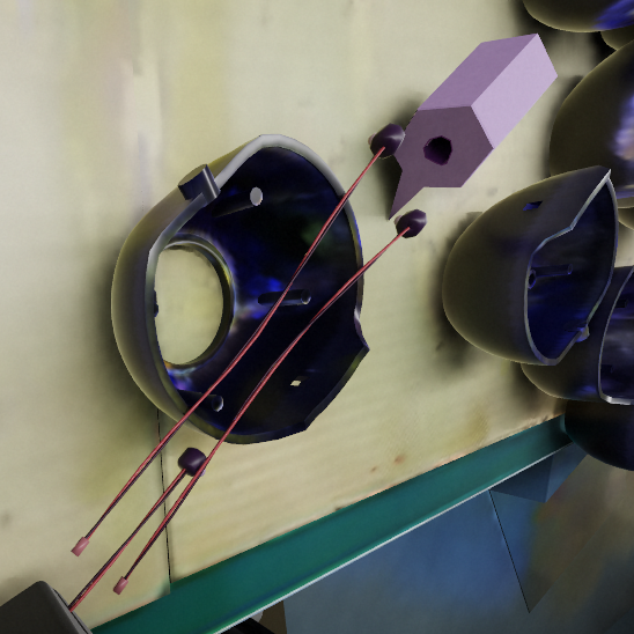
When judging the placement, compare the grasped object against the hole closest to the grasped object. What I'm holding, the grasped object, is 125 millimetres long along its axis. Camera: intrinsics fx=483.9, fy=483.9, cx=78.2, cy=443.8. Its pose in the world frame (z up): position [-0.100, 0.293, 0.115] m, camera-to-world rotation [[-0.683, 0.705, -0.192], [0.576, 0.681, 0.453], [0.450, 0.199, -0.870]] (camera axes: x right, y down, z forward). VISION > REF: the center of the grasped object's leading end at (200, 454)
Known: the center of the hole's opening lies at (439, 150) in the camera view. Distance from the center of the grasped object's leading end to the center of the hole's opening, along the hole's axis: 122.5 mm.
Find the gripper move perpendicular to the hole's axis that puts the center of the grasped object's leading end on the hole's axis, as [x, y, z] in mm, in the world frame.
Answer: [0.0, -2.7, -8.1]
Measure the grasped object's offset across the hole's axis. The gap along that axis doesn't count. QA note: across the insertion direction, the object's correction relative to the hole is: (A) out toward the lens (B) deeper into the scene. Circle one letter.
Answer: B
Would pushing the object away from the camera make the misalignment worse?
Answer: No
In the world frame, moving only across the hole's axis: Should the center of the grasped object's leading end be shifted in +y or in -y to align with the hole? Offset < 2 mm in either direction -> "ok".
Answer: -y
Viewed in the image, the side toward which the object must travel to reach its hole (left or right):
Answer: Left
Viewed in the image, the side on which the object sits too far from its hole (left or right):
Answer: Right
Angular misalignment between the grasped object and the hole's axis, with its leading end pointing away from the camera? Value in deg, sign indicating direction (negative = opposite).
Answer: -1
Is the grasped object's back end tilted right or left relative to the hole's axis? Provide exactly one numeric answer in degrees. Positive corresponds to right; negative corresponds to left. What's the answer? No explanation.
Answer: 1
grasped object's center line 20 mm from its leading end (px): (145, 517)
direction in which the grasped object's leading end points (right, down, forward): [0.67, -0.71, 0.18]
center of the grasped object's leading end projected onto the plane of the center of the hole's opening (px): (472, 149)
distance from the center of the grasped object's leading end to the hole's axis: 9 mm
